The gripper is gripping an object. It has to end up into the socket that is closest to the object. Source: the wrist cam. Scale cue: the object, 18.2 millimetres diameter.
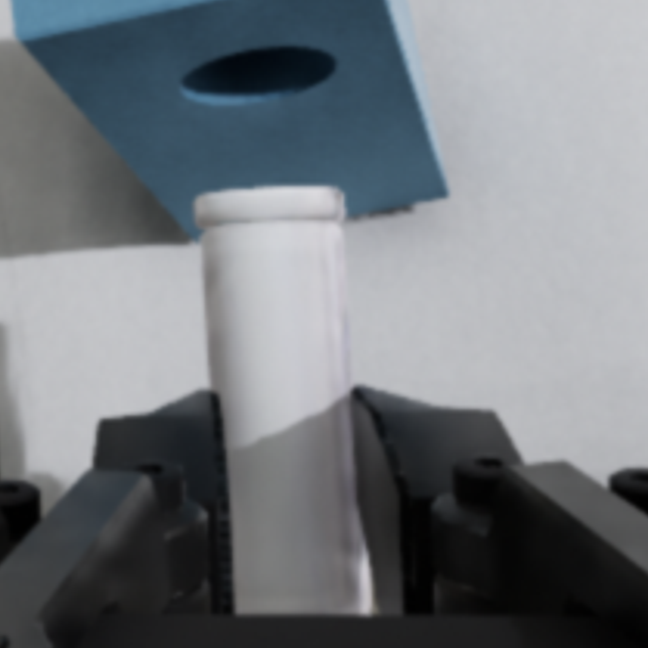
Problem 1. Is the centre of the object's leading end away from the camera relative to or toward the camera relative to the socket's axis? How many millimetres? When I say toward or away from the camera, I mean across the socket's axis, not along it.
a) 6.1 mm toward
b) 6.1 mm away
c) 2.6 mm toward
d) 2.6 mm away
b
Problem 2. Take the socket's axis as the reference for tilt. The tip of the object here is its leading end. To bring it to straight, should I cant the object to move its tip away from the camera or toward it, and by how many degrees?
Tip away from the camera, 11°
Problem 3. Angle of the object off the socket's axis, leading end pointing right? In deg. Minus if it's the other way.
+6
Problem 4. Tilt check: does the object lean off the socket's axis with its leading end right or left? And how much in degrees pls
right, 6°
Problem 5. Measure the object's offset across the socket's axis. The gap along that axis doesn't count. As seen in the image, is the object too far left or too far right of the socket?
Too far left
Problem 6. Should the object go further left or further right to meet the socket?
right
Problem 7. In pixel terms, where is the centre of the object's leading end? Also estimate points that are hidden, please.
(267, 193)
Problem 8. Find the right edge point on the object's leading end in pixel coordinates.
(343, 189)
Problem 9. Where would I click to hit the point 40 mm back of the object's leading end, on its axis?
(291, 535)
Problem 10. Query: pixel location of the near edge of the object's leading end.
(264, 187)
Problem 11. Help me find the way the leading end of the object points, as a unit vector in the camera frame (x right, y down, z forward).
[-0.04, -0.97, 0.23]
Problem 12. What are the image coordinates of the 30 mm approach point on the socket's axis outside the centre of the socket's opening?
(300, 318)
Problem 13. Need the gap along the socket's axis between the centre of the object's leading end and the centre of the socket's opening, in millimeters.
13.0 mm
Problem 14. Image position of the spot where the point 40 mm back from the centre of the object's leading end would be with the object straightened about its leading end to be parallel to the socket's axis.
(326, 531)
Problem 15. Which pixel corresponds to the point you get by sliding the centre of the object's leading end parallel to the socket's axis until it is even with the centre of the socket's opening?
(250, 94)
